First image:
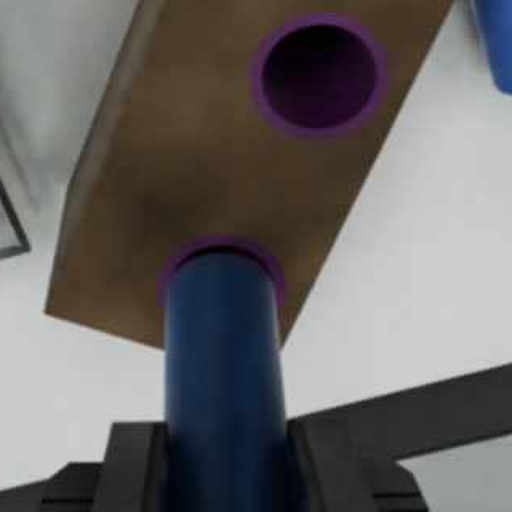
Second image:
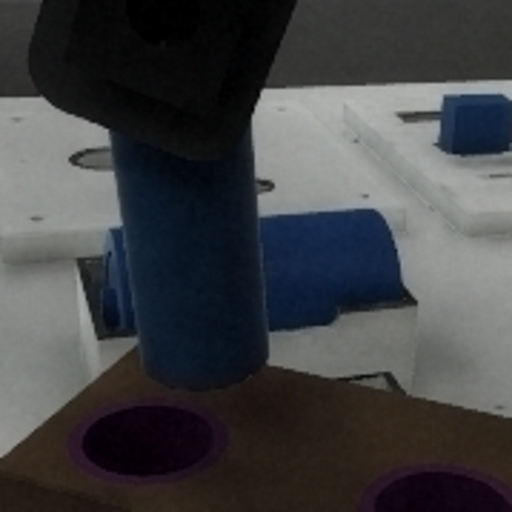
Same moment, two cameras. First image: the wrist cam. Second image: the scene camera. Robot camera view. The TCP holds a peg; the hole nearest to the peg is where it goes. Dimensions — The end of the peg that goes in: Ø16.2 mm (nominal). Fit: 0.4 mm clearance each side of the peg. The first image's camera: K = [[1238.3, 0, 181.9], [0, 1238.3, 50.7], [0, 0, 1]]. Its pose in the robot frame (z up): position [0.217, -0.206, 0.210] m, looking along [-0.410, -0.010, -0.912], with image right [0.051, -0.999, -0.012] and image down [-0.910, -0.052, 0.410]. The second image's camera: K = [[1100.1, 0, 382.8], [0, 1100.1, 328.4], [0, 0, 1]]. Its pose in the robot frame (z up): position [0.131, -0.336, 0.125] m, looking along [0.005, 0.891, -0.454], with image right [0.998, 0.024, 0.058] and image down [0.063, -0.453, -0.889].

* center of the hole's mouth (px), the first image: (221, 290)
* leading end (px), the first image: (220, 294)
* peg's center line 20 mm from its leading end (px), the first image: (224, 391)
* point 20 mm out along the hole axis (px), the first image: (224, 371)
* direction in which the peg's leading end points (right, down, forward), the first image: [0.00, -0.47, 0.88]
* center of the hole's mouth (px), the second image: (149, 439)
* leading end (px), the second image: (206, 360)
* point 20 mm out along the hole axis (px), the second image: (142, 300)
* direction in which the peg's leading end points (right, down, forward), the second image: [0.01, 0.88, 0.47]
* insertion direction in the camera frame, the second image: [-0.06, 0.89, 0.45]
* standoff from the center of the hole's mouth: 12 mm
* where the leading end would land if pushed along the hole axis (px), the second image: (207, 438)
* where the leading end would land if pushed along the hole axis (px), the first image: (219, 250)
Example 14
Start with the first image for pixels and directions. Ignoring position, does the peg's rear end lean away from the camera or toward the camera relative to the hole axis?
away
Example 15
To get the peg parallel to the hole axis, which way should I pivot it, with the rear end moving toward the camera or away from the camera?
toward
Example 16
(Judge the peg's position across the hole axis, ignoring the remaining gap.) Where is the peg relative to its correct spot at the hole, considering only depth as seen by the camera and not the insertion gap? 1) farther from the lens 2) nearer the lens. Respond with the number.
2
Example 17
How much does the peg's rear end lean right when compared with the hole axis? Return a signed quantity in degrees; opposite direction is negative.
0.6
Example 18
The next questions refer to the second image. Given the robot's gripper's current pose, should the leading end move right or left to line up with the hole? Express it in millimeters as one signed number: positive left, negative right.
7
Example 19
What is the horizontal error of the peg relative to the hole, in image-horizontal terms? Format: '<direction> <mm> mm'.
right 7 mm
